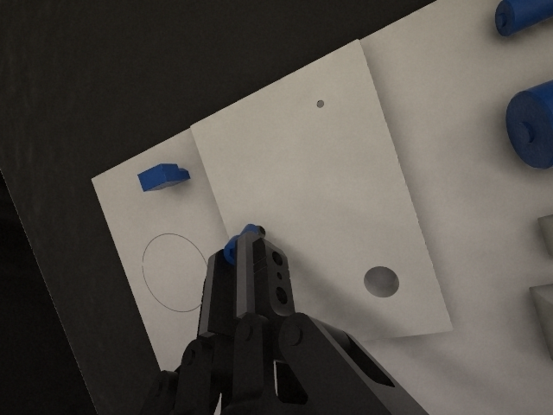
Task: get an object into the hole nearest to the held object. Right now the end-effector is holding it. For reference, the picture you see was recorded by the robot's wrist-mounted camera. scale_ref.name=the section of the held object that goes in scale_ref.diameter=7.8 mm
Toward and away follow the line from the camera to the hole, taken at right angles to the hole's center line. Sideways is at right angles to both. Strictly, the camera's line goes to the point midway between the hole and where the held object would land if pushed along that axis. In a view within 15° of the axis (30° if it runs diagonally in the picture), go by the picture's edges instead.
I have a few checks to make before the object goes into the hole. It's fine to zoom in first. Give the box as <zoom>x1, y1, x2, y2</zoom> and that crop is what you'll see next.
<zoom>220, 170, 320, 270</zoom>
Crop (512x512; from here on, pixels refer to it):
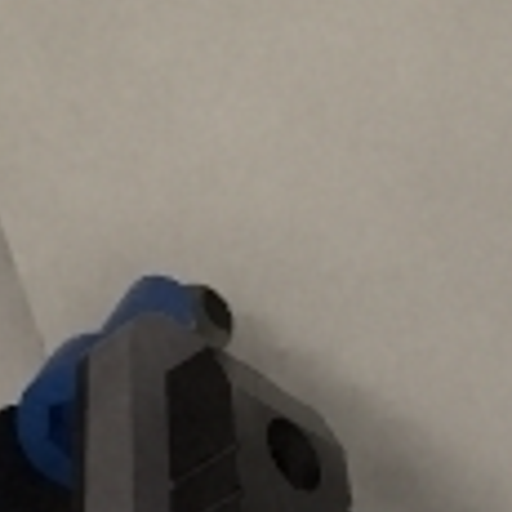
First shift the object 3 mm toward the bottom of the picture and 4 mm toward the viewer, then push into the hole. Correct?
No. That move goes the wrong way. Swing the object's back end 14 degrees toward the top of the picture, pivoting on its leading end. Shift the object 3 mm toward the bottom of the picture and 4 mm away from the viewer. Then push it straight in.
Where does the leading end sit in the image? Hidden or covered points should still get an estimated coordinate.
x=160, y=307
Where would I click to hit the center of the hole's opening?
x=196, y=322
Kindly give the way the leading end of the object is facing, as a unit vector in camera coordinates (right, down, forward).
[0.17, -0.33, 0.93]
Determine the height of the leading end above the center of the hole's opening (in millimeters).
12 mm
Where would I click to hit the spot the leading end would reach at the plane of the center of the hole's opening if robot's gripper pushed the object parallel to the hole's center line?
x=205, y=283
